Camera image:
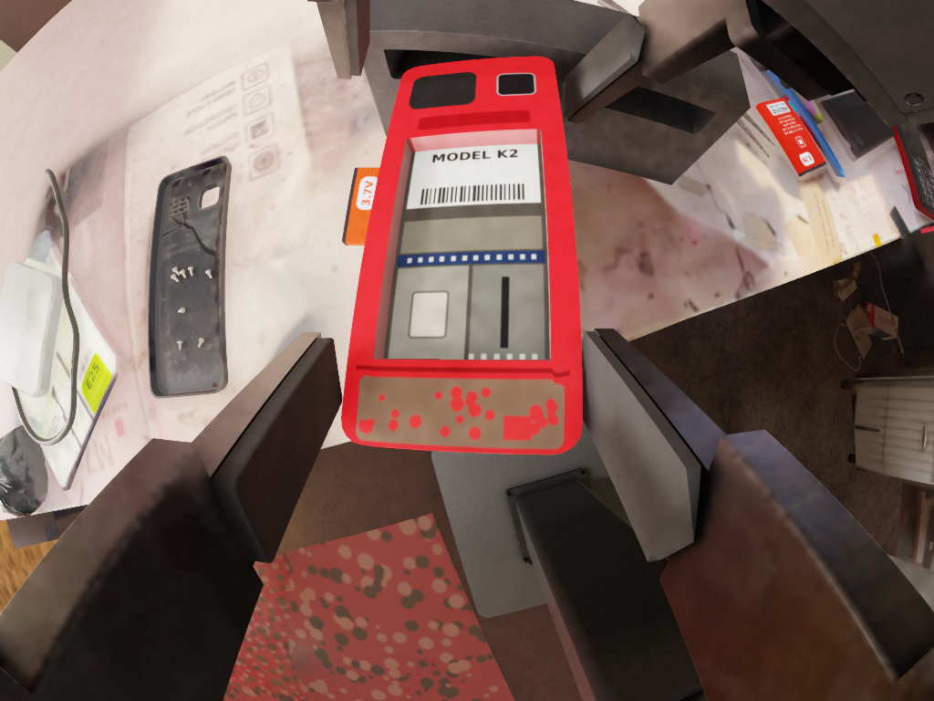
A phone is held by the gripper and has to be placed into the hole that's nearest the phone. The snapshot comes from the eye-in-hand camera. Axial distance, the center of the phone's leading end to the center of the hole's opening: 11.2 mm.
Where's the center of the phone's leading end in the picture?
(479, 74)
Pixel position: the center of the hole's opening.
(457, 68)
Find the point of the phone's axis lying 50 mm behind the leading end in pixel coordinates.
(473, 188)
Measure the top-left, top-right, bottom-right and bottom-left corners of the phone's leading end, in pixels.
(408, 67), (547, 56), (548, 85), (417, 95)
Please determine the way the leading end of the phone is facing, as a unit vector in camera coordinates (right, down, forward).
[0.05, -0.96, 0.27]
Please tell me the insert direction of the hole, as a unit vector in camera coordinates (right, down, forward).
[0.15, -0.99, 0.07]
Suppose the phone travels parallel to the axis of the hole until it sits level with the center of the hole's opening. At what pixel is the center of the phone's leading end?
(483, 52)
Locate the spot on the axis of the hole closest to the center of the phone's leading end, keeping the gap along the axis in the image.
(451, 90)
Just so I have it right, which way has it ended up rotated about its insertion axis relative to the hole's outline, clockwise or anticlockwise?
Anticlockwise
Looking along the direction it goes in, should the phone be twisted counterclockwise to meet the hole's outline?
No.
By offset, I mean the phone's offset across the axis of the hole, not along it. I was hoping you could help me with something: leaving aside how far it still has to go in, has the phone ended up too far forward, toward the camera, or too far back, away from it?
forward
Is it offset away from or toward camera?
Toward
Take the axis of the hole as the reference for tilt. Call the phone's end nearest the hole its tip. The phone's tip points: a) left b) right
a
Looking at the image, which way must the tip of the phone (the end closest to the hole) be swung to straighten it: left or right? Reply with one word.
right
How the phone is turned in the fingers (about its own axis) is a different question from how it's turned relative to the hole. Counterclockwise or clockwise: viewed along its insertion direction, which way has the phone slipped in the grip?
It has slipped counterclockwise in the grip.
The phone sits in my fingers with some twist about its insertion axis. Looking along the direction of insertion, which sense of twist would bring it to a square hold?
Clockwise
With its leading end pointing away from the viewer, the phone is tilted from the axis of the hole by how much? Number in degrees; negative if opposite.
+13
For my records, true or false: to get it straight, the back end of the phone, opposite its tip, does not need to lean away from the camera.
False
